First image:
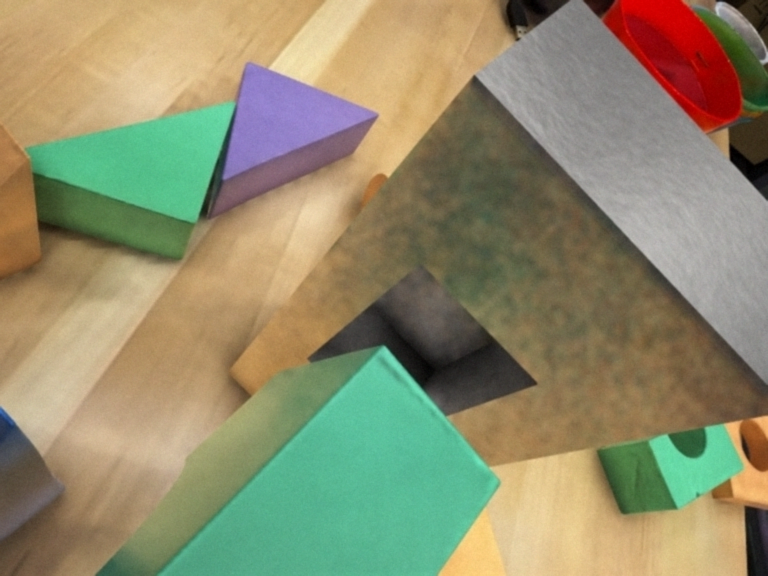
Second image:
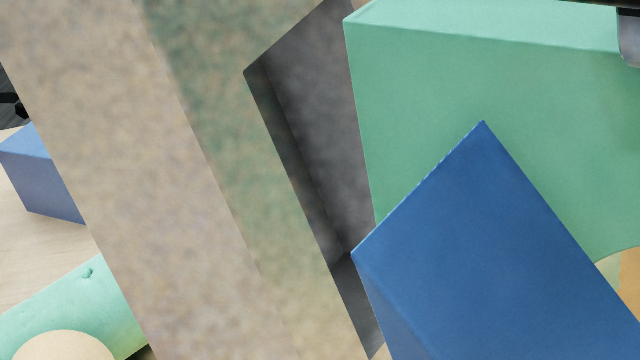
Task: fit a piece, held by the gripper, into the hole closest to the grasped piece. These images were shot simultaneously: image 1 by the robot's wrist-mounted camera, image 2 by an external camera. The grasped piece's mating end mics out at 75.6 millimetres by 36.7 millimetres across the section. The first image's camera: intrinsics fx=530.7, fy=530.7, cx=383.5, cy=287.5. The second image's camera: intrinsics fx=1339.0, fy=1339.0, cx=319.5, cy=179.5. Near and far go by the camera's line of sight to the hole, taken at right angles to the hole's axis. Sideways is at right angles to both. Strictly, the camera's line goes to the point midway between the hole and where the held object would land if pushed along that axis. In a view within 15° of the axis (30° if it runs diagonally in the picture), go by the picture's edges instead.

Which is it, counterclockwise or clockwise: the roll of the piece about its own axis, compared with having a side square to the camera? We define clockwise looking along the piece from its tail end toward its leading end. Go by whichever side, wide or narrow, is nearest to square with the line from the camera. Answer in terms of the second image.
Counterclockwise
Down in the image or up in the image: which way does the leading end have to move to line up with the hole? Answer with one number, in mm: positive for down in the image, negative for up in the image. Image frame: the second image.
6.1
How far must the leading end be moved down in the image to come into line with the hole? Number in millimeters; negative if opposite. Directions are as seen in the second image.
6.1
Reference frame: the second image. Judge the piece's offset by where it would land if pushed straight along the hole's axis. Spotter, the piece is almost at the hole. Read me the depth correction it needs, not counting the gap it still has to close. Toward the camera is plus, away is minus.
-5.8 mm
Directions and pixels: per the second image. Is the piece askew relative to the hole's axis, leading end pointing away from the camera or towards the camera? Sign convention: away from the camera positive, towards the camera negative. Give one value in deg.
-3.1
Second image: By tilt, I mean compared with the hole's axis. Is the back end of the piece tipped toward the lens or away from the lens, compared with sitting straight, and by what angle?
Away from the lens, 3.1°
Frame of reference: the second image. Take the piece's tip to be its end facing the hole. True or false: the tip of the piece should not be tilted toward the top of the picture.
True
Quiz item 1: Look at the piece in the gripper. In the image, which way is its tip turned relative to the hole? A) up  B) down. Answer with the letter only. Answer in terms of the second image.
A
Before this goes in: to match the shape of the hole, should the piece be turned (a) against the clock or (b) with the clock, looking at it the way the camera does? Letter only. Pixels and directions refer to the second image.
a
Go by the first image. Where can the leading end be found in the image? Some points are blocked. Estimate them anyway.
(366, 412)
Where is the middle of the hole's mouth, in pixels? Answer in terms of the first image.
(399, 368)
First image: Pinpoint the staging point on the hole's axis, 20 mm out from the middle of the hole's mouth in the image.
(359, 419)
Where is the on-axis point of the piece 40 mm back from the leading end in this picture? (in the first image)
(246, 544)
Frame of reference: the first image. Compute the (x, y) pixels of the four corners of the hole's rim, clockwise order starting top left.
(306, 358), (420, 262), (538, 384), (385, 437)
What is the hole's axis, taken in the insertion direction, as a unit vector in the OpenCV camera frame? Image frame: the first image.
[0.55, -0.59, 0.59]
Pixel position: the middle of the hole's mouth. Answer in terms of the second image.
(356, 175)
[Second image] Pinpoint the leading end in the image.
(415, 148)
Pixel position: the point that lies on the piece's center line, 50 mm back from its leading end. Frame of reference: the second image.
(628, 188)
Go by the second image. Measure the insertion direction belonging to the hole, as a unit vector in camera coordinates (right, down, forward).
[-0.76, -0.02, 0.65]
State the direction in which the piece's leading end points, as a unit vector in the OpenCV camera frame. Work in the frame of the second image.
[-0.78, -0.17, 0.60]
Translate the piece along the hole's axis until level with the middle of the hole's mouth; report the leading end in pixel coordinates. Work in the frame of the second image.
(340, 147)
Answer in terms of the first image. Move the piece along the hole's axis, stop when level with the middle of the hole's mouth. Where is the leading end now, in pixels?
(410, 357)
